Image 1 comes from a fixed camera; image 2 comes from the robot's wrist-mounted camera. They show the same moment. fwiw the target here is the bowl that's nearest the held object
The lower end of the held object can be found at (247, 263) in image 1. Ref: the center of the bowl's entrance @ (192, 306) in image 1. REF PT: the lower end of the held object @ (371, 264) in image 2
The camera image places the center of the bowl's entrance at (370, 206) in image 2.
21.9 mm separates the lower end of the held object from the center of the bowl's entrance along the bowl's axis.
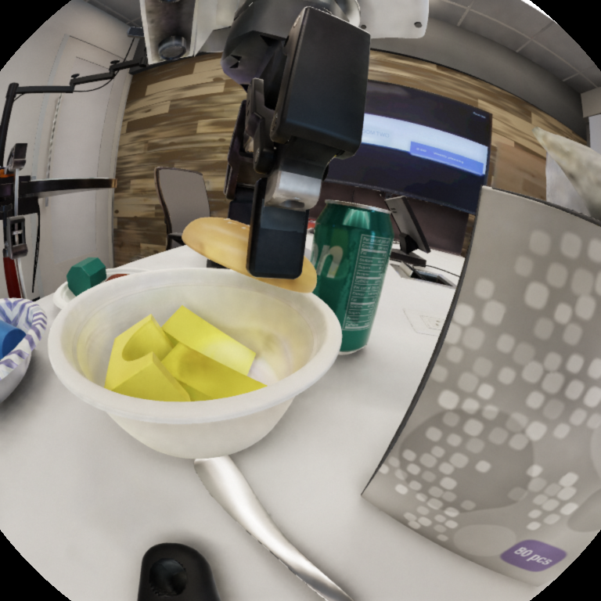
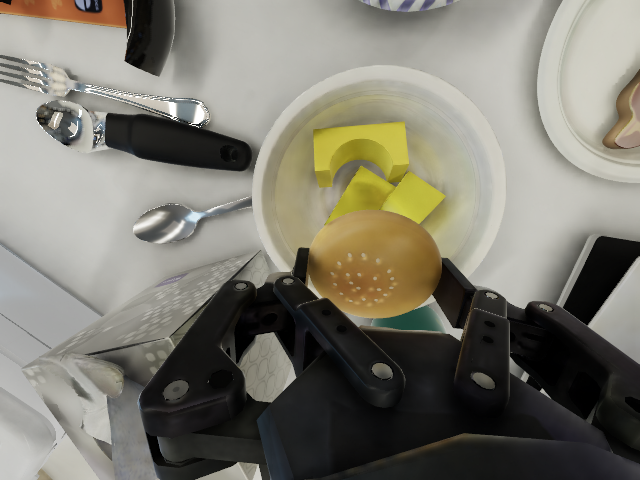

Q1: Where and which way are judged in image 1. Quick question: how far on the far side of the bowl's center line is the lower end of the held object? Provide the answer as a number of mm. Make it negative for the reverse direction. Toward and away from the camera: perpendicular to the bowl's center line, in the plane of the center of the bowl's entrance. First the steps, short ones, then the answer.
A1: Leading end at (247, 263), bowl at (192, 306)
Gap along the axis ≈ 21.9 mm
Pushed straight in, it lands at (245, 302)
Its miss has a component of 5.3 px further from the camera
Scale that way ≈ 0.72 px/mm
Offset = 5.3 / 0.72 = 7.4 mm
=> 7.4

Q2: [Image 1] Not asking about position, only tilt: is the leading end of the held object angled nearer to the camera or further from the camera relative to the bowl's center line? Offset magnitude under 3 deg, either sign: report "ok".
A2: Nearer

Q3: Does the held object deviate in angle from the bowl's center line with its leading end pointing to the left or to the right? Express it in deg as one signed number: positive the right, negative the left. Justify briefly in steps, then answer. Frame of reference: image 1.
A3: Leading end at (247, 263)
10 mm back along its center line: (254, 246)
If it were straight, that would be at (248, 245)
The difference has a component of 6.2 px to the right
At about 1.88 px/mm, that's 6.2 / 1.88 = 3.3 mm
Its back end leans asin(3.3 / 10) = 19° that way, so its leading end points to the left
=> -19

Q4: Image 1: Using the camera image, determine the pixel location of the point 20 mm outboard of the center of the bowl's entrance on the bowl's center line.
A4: (191, 269)

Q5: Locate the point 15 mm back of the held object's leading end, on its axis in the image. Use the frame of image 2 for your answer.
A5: (371, 283)

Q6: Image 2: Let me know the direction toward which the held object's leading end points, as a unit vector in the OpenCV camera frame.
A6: [0.14, -0.61, 0.78]

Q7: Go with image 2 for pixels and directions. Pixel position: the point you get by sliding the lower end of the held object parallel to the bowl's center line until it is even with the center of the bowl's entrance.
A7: (371, 251)

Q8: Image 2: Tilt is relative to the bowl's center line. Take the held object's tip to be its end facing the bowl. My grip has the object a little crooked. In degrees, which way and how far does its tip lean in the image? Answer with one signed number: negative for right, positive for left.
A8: -2°

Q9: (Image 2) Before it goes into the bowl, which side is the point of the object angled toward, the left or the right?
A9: It's angled toward the right.
